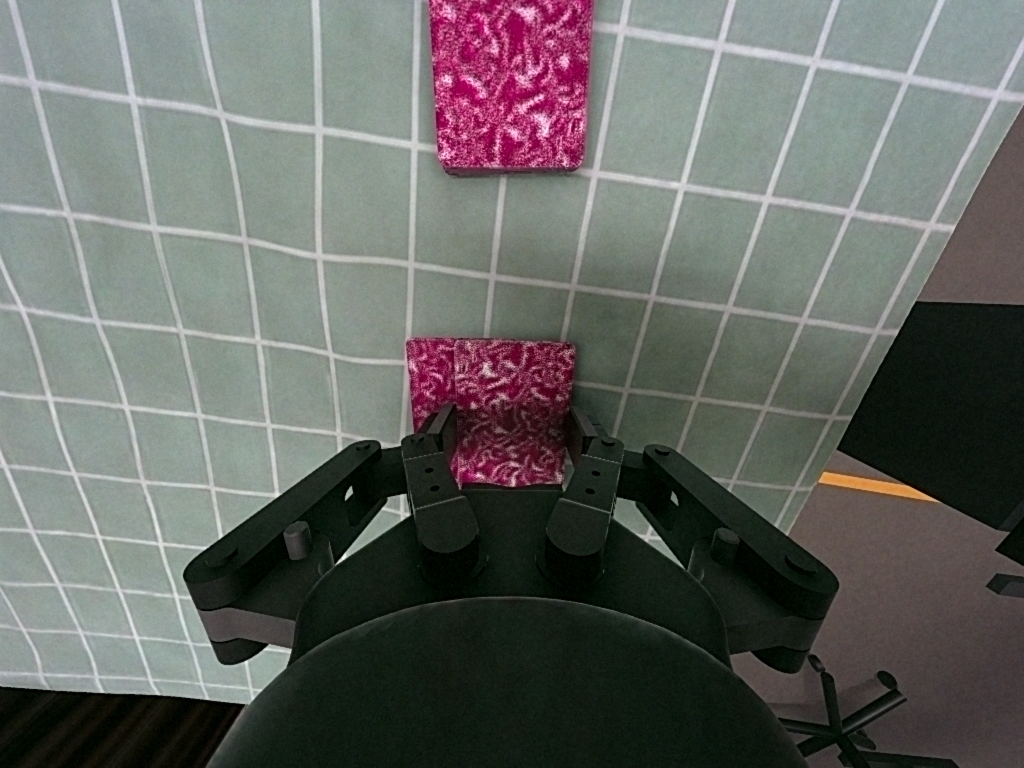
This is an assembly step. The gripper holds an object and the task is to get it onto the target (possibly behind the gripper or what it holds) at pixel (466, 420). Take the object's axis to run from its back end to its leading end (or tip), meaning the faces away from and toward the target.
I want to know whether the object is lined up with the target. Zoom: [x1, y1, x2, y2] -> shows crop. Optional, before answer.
[310, 230, 660, 580]
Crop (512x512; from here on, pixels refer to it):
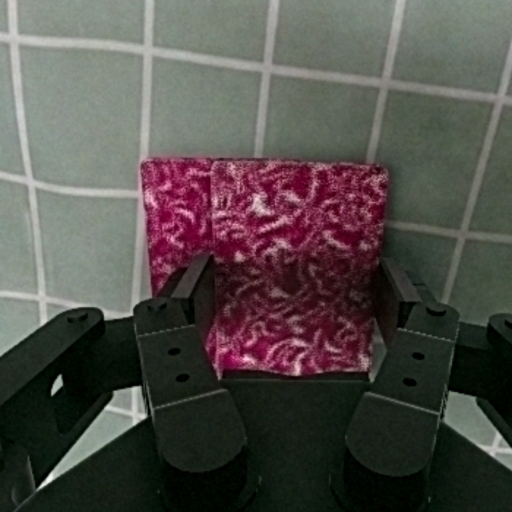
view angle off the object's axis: 25 deg
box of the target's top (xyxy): [139, 157, 309, 379]
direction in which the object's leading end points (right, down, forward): [0.00, -0.29, 0.96]

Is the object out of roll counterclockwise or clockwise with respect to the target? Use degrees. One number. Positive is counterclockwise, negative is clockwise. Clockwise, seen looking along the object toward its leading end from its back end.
0
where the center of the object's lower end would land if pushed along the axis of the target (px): (295, 278)

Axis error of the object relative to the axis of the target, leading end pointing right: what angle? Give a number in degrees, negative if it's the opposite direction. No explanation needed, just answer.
0

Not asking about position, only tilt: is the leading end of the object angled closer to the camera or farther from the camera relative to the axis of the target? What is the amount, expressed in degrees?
farther, 1 deg
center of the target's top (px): (228, 278)
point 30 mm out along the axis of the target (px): (213, 320)
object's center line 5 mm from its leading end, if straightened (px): (295, 289)
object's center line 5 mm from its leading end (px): (295, 289)
